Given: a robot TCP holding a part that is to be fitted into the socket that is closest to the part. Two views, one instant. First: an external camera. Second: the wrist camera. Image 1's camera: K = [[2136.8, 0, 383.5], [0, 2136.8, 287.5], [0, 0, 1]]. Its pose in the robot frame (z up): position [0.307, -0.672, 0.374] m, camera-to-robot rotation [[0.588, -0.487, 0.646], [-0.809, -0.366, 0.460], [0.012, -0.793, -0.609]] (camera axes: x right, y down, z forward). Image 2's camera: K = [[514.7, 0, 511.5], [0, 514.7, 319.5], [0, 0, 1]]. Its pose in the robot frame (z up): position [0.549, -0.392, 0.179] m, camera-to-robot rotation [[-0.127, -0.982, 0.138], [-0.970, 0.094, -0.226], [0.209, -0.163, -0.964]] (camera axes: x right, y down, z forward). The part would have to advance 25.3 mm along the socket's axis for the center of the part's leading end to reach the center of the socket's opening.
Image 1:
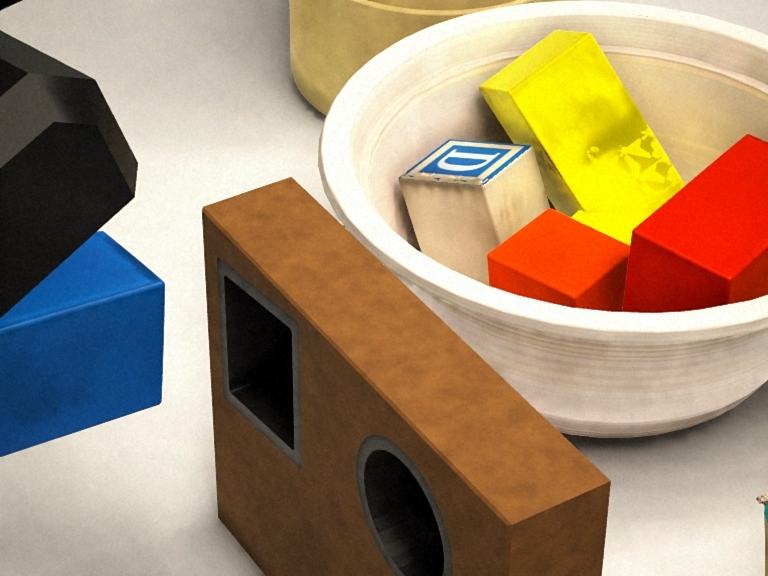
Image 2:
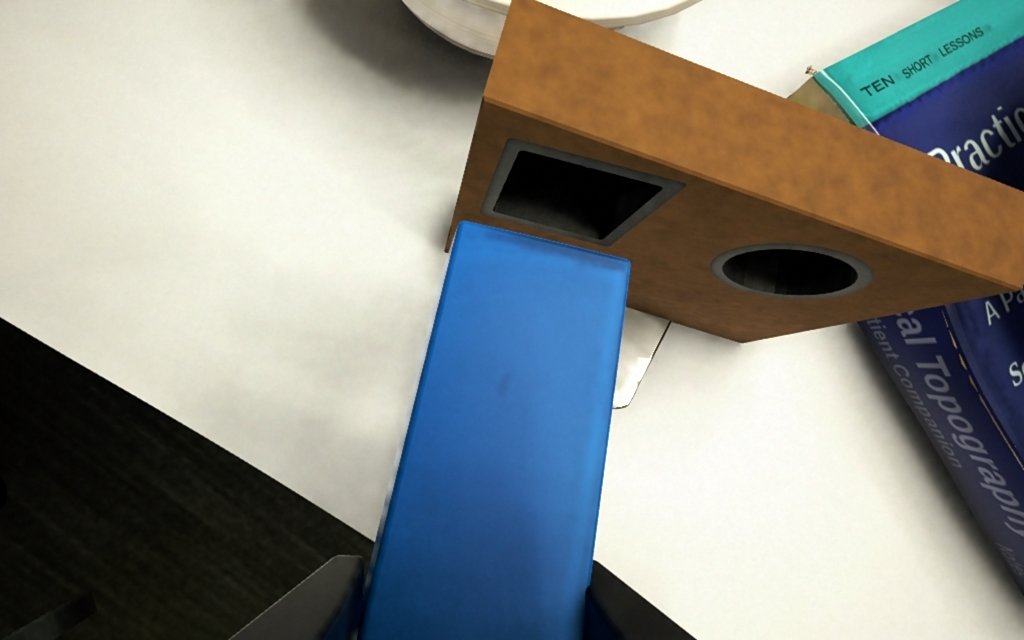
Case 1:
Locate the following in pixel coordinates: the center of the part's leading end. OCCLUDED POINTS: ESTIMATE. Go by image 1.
[135, 315]

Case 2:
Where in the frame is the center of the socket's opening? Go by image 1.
[259, 362]

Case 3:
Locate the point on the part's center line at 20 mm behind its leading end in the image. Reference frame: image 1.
[51, 341]

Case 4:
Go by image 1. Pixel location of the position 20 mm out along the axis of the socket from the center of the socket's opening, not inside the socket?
[179, 392]

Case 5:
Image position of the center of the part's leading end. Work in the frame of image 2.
[522, 268]

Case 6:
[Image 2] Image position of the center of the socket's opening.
[566, 200]

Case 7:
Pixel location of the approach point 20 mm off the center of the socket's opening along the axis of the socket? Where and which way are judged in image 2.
[547, 278]

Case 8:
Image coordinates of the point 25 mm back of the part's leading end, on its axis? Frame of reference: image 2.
[495, 396]

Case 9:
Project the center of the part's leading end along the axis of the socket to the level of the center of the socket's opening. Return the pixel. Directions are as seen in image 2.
[551, 153]

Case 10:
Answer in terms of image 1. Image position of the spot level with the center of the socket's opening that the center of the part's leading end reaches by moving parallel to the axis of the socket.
[237, 279]

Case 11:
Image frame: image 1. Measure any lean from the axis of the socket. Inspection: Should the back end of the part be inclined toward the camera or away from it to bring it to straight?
The back end should be inclined 5° away from the camera.

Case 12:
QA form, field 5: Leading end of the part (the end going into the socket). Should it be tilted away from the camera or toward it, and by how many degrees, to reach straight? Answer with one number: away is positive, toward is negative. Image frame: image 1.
-5°

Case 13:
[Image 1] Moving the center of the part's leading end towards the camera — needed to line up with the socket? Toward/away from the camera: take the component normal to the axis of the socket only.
no

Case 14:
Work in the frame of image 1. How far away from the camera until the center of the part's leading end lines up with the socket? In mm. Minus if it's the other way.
5

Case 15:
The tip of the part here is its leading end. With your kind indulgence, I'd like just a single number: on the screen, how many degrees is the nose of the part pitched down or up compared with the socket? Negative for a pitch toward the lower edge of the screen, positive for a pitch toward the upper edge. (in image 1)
-2°
